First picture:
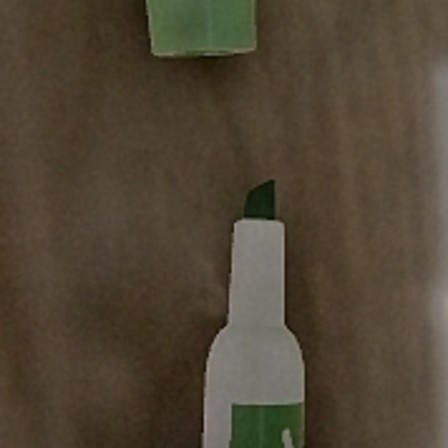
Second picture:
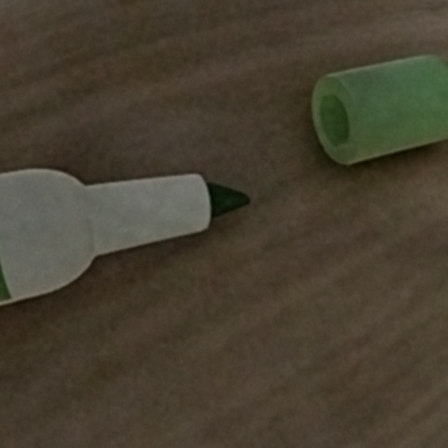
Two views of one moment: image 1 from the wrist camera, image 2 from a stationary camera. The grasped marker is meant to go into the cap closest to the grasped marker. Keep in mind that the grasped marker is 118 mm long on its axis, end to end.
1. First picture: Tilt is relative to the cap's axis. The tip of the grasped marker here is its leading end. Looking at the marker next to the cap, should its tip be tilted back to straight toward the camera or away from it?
Its tip should be tilted back toward the camera.
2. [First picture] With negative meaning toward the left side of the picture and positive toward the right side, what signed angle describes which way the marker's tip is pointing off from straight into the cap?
+5°
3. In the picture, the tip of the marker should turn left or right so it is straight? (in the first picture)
left
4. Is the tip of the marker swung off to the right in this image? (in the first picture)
Yes.
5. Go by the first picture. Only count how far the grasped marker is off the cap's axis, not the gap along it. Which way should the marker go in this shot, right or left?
It should go left.
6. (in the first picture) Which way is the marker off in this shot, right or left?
It's off to the right.
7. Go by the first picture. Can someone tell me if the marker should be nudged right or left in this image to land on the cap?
It should be nudged left.
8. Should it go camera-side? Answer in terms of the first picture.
Yes.
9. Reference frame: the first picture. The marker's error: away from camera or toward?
Away from the camera.
